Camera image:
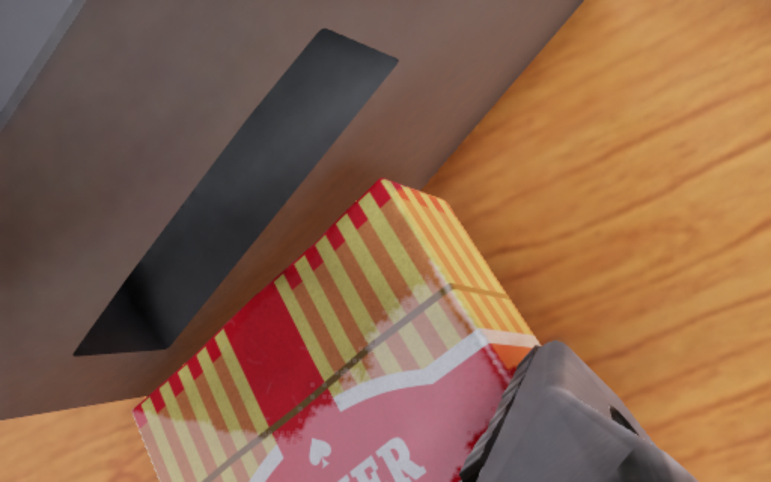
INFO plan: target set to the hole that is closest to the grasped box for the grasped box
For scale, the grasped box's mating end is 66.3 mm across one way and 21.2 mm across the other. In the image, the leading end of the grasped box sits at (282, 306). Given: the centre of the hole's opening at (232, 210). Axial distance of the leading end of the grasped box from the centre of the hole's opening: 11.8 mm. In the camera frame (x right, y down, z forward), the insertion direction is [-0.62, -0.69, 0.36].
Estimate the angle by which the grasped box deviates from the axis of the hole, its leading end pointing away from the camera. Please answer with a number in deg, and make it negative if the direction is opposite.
4
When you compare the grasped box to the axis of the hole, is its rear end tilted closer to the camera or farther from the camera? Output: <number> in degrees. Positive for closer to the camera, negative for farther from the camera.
4
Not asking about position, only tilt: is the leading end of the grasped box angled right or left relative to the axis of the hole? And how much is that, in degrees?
10° right
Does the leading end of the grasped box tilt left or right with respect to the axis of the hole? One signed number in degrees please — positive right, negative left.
10
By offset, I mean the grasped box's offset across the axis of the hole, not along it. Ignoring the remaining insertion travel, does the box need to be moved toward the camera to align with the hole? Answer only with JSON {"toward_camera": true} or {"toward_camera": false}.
{"toward_camera": true}
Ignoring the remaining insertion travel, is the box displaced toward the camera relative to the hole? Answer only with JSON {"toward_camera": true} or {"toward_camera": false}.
{"toward_camera": false}
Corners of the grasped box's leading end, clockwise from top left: (125, 410), (380, 173), (444, 197), (206, 410)
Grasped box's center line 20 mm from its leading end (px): (332, 401)
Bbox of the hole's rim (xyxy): [65, 24, 400, 359]
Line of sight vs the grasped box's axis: 64°
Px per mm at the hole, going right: 6.1
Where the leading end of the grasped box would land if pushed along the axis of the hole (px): (244, 259)
